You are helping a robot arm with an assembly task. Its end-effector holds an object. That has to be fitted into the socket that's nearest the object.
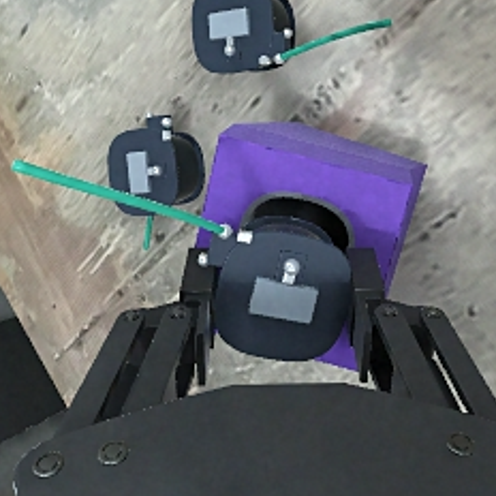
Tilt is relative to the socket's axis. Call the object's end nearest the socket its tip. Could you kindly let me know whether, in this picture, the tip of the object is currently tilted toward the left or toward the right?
The tip is tilted toward the left.

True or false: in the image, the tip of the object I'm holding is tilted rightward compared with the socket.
False

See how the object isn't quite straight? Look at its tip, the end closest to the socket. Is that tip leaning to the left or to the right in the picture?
Left

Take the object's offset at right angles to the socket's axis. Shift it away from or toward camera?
Toward

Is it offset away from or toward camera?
Away

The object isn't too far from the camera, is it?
Yes, it is.

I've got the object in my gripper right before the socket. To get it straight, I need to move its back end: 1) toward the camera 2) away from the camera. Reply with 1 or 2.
2

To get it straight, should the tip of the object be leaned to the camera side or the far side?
Lean it 3.7° to the camera side.

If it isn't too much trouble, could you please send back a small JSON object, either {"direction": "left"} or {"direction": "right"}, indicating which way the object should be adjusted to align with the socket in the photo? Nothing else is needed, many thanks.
{"direction": "right"}

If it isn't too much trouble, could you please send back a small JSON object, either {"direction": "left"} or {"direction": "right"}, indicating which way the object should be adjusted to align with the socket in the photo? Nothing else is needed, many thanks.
{"direction": "right"}
